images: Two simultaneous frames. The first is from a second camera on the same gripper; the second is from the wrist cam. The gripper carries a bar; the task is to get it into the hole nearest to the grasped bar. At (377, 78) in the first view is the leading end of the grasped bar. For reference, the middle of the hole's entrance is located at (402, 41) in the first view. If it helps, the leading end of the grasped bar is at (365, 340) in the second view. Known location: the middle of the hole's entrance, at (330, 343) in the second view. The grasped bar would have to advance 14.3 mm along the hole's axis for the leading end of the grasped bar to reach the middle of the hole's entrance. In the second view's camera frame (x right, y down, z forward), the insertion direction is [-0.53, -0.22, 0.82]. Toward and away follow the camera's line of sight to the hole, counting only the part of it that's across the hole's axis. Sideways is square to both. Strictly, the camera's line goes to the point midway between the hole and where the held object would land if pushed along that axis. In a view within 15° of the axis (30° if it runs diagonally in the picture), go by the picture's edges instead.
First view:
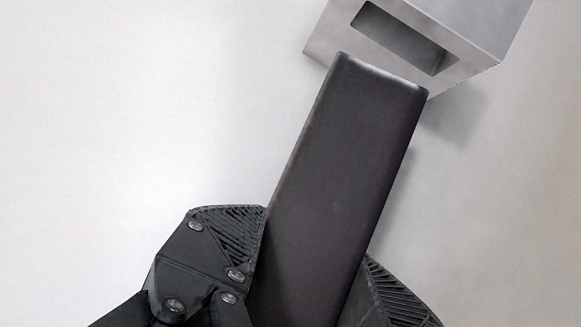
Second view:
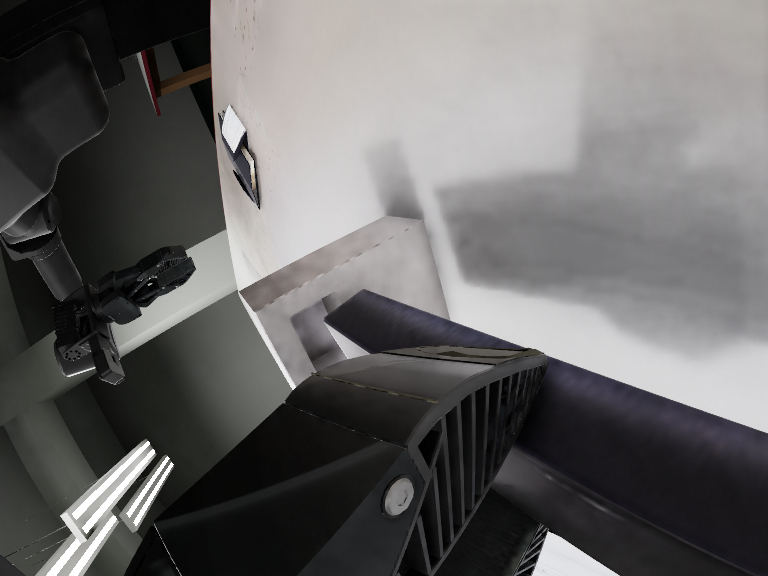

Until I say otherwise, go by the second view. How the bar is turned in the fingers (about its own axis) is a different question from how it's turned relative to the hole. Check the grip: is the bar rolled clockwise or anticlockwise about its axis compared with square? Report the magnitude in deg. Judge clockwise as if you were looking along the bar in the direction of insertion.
anticlockwise, 5°
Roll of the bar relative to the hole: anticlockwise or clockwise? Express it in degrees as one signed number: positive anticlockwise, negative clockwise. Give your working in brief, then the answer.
Across its leading end, its midline runs from (345, 355) to (384, 325)
Matched to the hole, that would run from (343, 353) to (386, 327)
So it's rolled about 7° anticlockwise
Answer: +7
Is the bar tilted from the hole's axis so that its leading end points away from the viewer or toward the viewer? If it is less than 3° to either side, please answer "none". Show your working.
If it were straight, the bar would be seen about 37° from end-on
It's seen about 31° from end-on
Its tail end leans 37 - 31 = 6° toward the viewer, so its leading end points away from the viewer
Answer: away
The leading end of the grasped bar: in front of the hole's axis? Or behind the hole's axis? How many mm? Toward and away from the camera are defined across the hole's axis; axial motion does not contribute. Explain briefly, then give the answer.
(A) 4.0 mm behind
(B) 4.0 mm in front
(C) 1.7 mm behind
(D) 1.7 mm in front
The second view: leading end at (365, 340), hole at (330, 343)
The first view: leading end at (377, 78), hole at (402, 41)
Let g be the gap along the axis, d the offset away from the second view's camera, and s the offset downward in the second view
s ≈ -10.4 mm
In the second view it looks 10.6 mm out along the axis: 0.54 g + 0.84 d + 0.05 s = 10.6
In the first view it looks 17.9 mm out along the axis: 0.87 g + 0.12 d - 0.47 s = 17.9
Solving: g = 14.4 mm, d = 4.0 mm
Answer: A
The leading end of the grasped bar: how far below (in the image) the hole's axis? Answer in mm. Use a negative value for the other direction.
-10.4
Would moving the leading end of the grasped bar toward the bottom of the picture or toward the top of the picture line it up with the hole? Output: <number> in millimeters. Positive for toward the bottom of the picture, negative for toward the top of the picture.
+10.4
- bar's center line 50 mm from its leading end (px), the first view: (332, 184)
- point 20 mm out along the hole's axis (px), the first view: (379, 81)
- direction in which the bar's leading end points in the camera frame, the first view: [0.40, -0.90, 0.17]
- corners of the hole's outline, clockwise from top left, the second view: (288, 317), (336, 290), (367, 364), (326, 390)
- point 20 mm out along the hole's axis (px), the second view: (350, 359)
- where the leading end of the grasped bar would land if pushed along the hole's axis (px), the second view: (350, 329)
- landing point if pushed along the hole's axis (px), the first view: (393, 51)
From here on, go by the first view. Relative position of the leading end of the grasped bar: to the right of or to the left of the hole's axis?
left
